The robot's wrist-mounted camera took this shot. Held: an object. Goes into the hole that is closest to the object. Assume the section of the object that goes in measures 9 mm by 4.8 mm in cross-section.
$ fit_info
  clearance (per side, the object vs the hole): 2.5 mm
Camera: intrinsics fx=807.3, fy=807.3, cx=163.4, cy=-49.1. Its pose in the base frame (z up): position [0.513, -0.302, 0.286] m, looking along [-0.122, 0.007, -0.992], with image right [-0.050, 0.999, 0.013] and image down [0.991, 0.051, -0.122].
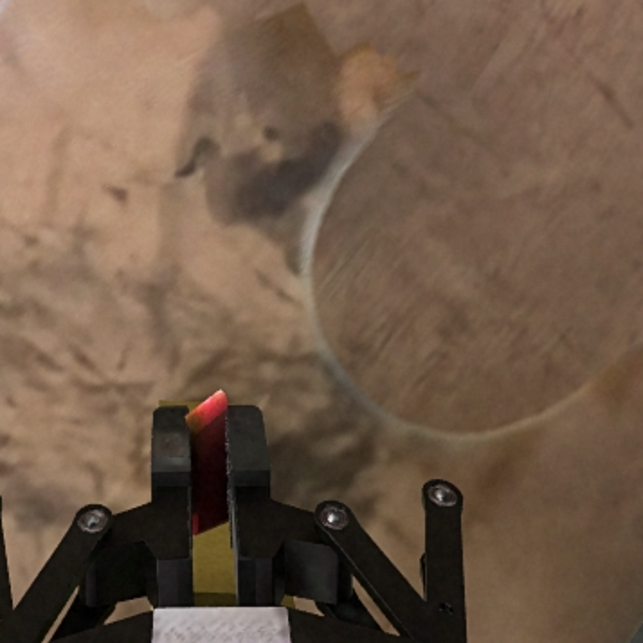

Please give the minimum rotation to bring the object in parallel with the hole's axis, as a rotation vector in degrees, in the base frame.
[0, -8, -5]
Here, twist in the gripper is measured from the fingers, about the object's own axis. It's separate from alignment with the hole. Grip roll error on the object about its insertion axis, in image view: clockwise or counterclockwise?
counterclockwise
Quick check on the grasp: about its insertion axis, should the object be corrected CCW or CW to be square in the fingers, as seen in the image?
CW
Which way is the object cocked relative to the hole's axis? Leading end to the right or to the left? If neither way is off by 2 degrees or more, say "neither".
Right
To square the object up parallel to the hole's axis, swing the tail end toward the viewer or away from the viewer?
Away
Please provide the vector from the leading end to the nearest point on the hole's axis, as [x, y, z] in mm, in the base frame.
[0.0, 2.9, -0.2]
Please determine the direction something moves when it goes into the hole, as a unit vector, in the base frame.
[1.00, 0.00, 0.00]
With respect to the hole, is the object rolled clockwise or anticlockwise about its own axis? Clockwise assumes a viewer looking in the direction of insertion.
Anticlockwise
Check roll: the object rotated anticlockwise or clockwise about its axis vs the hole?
Anticlockwise
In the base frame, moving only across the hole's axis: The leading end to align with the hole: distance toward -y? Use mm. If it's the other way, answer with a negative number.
-2.9
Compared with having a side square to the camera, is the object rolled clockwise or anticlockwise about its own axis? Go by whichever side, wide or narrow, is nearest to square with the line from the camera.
Anticlockwise
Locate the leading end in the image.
[208, 526]
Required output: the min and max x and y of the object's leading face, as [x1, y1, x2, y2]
[185, 513, 231, 540]
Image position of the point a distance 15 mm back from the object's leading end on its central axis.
[206, 456]
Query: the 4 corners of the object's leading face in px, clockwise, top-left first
[185, 527], [221, 513], [231, 526], [195, 540]
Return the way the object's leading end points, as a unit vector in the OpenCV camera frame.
[0.03, 1.00, 0.01]
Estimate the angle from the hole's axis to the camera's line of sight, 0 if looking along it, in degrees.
58
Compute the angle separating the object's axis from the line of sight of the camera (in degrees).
54
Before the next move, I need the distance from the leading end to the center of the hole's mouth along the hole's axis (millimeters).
15.9
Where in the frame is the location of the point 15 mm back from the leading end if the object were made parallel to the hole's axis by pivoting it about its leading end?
[211, 451]
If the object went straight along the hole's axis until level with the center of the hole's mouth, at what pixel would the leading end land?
[205, 608]
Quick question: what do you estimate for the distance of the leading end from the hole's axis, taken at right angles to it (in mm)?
2.9
